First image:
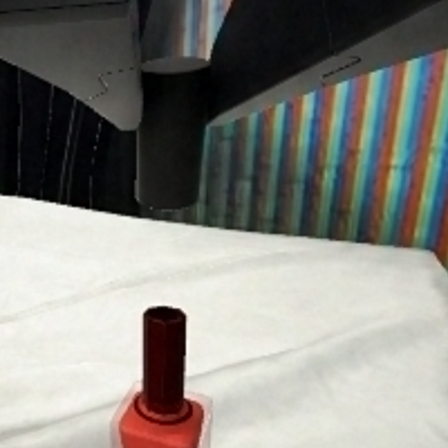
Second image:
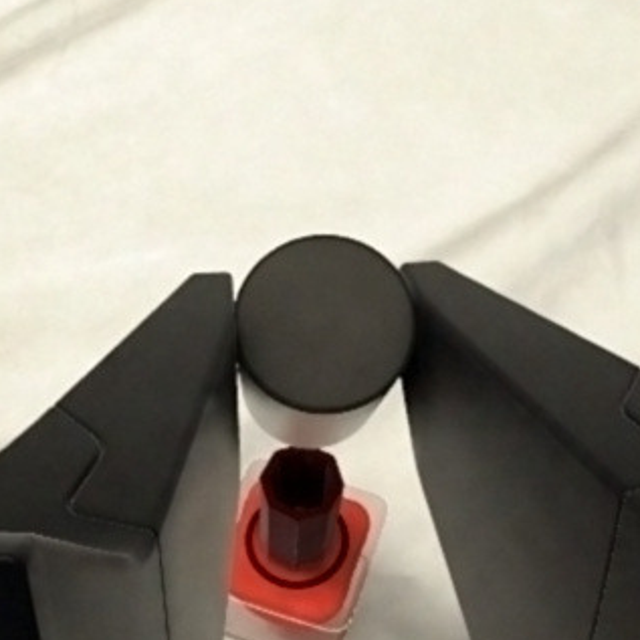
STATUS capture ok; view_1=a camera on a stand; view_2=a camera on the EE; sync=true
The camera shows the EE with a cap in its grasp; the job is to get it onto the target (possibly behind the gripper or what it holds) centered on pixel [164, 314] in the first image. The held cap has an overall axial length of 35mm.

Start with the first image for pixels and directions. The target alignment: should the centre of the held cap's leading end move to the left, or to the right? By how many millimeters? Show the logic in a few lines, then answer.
Bottom at (167, 196), target at (164, 314)
Gap along the axis ≈ 35.1 mm
Pushed straight on, it lands at (164, 313)
Its miss has a component of 0.6 px to the right
Scale that way ≈ 3.47 px/mm
Offset = 0.6 / 3.47 = 0.2 mm
Answer: Left, 0.2 mm
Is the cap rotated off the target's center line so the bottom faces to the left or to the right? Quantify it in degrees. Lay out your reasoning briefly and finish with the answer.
Bottom at (167, 196)
30 mm back along its center line: (173, 84)
If it were straight, that would be at (169, 80)
The difference has a component of 3.5 px to the right
At about 4.18 px/mm, that's 3.5 / 4.18 = 0.8 mm
Its back end leans asin(0.8 / 30) = 2° that way, so its bottom points to the left
Answer: Left, 2 degrees
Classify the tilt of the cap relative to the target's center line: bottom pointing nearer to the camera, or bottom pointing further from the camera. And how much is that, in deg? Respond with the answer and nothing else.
Further, 16 degrees
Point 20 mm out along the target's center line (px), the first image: (165, 249)
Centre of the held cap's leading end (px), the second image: (311, 380)
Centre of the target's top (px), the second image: (301, 481)
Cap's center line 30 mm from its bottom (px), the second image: (322, 331)
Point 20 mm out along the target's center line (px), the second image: (305, 431)
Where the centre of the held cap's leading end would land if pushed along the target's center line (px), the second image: (303, 477)
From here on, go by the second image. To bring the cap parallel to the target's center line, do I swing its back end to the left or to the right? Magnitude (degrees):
Left, 1 degree
